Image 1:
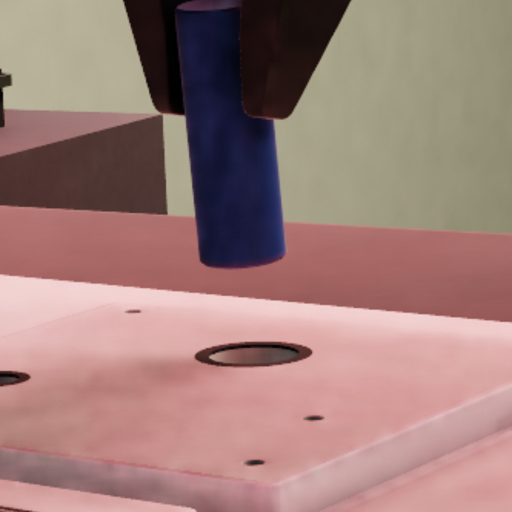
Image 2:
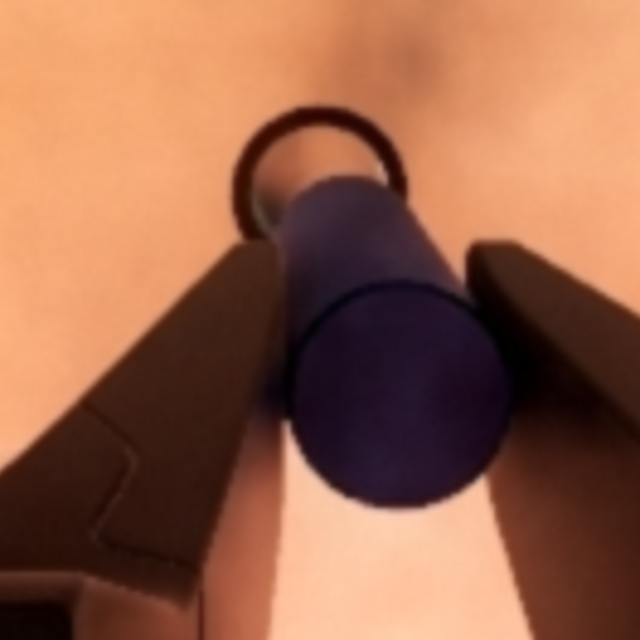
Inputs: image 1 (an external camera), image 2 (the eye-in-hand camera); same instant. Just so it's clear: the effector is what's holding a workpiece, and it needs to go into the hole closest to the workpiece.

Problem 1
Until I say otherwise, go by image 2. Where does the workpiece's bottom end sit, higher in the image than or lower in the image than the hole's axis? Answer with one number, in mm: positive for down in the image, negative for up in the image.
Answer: +1.6

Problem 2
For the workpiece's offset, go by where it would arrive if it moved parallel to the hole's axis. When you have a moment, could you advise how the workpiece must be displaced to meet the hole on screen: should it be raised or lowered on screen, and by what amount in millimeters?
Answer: Raised, 1.6 mm

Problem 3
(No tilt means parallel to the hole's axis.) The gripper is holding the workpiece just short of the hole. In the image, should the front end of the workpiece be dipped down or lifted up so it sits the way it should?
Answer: up

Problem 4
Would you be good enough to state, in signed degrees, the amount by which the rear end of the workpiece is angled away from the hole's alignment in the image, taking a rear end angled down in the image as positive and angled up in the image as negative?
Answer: -4°

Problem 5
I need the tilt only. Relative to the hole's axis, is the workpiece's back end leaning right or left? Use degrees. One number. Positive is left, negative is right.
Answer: 0
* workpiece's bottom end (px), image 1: [243, 258]
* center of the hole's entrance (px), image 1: [253, 353]
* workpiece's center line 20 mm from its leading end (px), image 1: [233, 155]
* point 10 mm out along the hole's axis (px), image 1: [250, 301]
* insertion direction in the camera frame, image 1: [0.05, 0.99, 0.13]
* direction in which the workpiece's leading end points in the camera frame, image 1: [0.11, 0.98, 0.18]
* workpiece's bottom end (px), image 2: [348, 248]
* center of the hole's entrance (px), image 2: [319, 194]
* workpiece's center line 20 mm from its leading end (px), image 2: [364, 294]
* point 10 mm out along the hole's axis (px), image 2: [323, 215]
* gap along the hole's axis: 17.8 mm
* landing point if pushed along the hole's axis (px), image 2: [338, 206]
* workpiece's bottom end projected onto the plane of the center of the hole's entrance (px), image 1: [247, 351]

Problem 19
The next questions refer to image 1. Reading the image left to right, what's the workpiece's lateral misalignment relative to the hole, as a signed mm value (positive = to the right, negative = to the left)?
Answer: -1.1 mm
